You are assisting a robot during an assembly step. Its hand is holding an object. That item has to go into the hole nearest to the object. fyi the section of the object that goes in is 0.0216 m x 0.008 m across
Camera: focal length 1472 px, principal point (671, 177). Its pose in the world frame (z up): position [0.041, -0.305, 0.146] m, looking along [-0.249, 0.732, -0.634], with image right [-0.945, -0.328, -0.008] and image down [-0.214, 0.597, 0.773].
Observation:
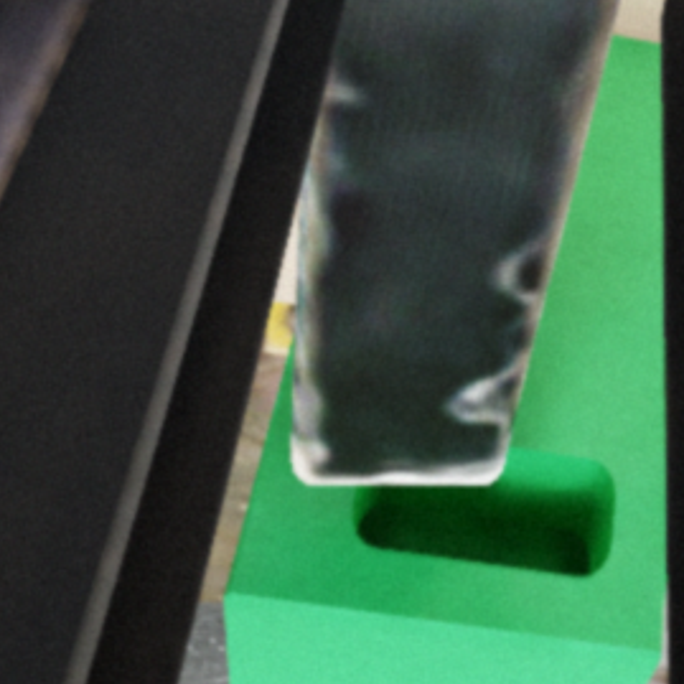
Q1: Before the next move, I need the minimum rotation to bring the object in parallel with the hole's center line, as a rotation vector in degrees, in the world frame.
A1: [-1, 0, 0]

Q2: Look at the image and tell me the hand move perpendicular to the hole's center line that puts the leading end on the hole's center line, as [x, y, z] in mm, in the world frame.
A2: [-9.6, -1.3, 2.4]

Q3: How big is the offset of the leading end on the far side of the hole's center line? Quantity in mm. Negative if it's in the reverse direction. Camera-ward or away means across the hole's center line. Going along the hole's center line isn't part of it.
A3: 1.9

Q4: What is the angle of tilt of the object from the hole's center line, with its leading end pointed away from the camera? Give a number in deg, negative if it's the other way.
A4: -1

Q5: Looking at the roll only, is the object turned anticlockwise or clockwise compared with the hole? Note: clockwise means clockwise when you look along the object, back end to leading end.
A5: Anticlockwise

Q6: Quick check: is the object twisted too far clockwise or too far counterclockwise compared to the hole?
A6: counterclockwise

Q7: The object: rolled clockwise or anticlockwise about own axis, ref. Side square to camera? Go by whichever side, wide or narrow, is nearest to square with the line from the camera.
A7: Anticlockwise

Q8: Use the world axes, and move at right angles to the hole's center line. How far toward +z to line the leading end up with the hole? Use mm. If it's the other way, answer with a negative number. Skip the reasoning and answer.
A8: 2.4

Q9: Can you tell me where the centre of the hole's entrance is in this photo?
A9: (486, 501)

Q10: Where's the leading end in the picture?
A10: (399, 460)

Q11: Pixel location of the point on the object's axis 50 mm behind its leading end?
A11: (438, 149)

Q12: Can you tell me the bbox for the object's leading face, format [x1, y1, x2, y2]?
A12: [295, 429, 499, 492]

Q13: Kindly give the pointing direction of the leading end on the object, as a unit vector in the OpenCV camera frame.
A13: [-0.20, 0.64, 0.75]

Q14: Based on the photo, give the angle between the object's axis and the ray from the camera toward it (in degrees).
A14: 29°

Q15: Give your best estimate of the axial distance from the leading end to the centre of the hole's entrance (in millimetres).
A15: 2.4 mm

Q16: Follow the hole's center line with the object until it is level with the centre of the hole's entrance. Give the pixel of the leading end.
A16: (397, 471)

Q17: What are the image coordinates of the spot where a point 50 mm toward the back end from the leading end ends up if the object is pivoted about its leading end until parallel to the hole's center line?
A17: (438, 159)

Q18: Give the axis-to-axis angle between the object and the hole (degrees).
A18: 1°
